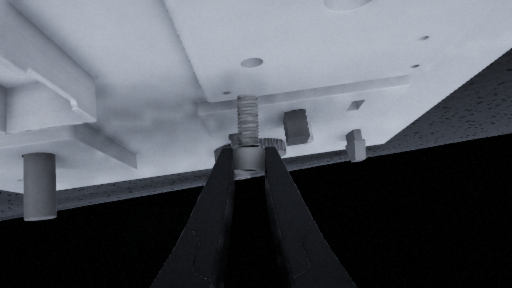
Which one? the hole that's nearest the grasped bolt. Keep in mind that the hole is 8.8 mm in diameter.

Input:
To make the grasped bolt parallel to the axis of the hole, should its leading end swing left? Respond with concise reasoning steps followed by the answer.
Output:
Leading end at (247, 96)
20 mm back along its center line: (248, 148)
If it were straight, that would be at (254, 147)
The difference has a component of 6.1 px left
At about 2.67 px/mm, that's 6.1 / 2.67 = 2.3 mm
Its back end leans asin(2.3 / 20) = 7° that way, so its leading end points right
Answer: Yes

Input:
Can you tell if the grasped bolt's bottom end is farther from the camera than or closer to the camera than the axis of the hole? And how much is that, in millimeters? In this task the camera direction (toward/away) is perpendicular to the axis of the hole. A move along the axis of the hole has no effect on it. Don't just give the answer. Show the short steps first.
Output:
Leading end at (247, 96), hole at (251, 63)
Gap along the axis ≈ 14.9 mm
Pushed straight in, it lands at (242, 61)
Its miss has a component of 3.5 px closer to the camera
Scale that way ≈ 1.09 px/mm
Offset = 3.5 / 1.09 = 3.2 mm
Answer: Closer, 3.2 mm

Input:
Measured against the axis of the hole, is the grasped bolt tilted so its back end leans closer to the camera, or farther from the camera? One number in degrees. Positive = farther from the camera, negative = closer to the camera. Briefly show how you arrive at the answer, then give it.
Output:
If it were straight, the grasped bolt would be seen about 70° from end-on
It's seen about 76° from end-on
Its back end leans 76 - 70 = 6° farther from the camera, so its leading end points closer to the camera
Answer: +6

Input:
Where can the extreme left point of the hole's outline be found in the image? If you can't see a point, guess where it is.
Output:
(240, 65)

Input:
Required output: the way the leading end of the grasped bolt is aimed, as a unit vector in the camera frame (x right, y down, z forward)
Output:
[-0.03, -0.99, 0.13]

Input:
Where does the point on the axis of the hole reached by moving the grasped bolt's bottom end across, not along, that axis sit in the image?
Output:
(257, 98)
